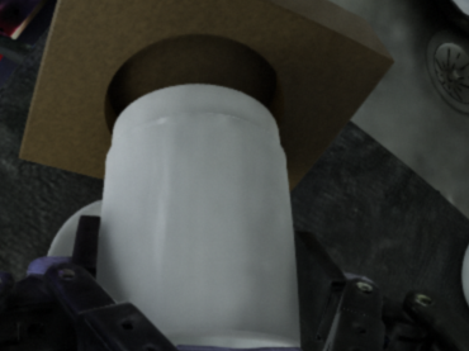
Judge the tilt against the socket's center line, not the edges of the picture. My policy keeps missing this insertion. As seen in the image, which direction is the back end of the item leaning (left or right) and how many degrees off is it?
Left, 4 degrees
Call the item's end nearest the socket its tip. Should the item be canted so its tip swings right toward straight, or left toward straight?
Left
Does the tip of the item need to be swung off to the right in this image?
No.
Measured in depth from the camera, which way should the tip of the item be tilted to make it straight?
Away from the camera
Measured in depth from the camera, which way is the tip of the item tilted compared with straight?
Toward the camera
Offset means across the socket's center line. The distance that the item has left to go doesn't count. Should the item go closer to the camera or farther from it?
Closer
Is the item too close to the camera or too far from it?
Too far
